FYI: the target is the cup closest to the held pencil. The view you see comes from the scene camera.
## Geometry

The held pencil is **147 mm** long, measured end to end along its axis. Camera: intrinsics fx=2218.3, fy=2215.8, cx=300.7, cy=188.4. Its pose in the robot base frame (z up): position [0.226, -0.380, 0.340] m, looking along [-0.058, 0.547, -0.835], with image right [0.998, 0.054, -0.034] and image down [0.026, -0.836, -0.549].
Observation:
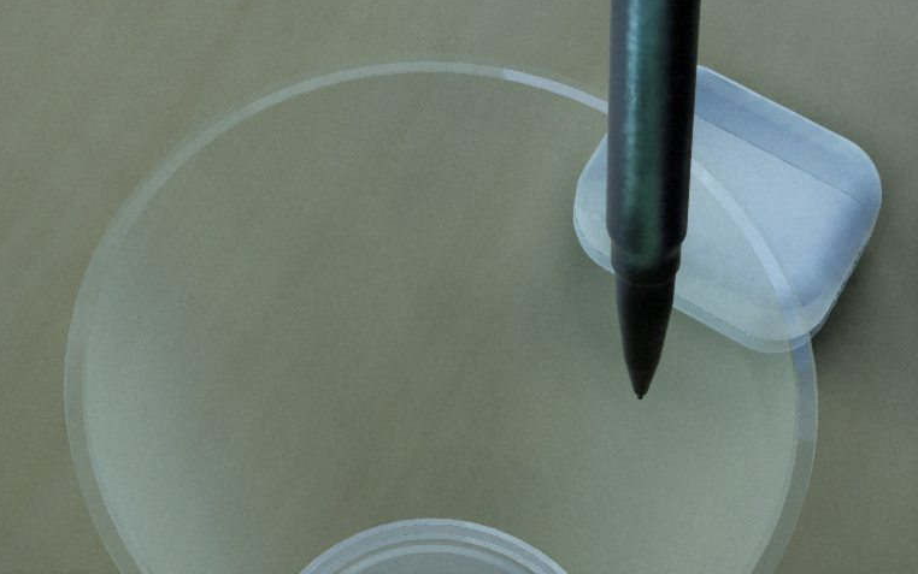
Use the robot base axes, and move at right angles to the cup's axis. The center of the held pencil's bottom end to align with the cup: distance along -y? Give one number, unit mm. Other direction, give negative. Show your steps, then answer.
Move right ≈ -24.8 mm, along [0.99, -0.10, 0.00]
Move farther from the camera ≈ 2.5 mm, along [0.10, 0.99, 0.00]
y: -24.8 × -0.1 + 2.5 × 0.99 = 5.0 mm
Answer: -5.0

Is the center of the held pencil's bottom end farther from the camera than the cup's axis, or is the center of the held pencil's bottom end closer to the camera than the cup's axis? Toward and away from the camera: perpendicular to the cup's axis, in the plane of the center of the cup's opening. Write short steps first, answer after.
Bottom at (640, 397), cup at (437, 364)
Gap along the axis ≈ 2.4 mm
Pushed straight in, it lands at (638, 406)
Its miss has a component of 17.9 px closer to the camera
Scale that way ≈ 7.22 px/mm
Offset = 17.9 / 7.22 = 2.5 mm
Answer: Closer

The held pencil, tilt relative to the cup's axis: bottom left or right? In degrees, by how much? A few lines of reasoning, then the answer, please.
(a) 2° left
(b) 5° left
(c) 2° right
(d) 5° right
Bottom at (640, 397)
50 mm back along its center line: (645, 107)
If it were straight, that would be at (686, 165)
The difference has a component of 45.2 px left
At about 9.88 px/mm, that's 45.2 / 9.88 = 4.6 mm
Its top leans asin(4.6 / 50) = 5° that way, so its bottom points right
Answer: d

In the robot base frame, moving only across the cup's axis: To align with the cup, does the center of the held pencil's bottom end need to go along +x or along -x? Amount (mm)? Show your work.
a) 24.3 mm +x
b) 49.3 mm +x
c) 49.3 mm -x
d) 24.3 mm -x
Move right ≈ -24.8 mm, along [0.99, -0.10, 0.00]
Move farther from the camera ≈ 2.5 mm, along [0.10, 0.99, 0.00]
x: -24.8 × 0.99 + 2.5 × 0.1 = -24.3 mm
Answer: d

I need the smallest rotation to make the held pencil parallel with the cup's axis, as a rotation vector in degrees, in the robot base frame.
[9, 4, 0]

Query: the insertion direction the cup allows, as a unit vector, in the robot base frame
[0.00, 0.00, -1.00]

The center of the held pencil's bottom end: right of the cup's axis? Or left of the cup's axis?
Right

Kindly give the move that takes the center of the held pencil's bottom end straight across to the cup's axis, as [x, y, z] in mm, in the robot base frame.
[-24.4, 5.1, 0.0]

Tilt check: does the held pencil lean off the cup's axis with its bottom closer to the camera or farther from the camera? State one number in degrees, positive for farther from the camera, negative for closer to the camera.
-8
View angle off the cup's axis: 29°
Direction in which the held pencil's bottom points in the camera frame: [0.10, 0.67, 0.73]
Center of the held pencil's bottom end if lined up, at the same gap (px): (437, 354)
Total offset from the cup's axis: 24.9 mm
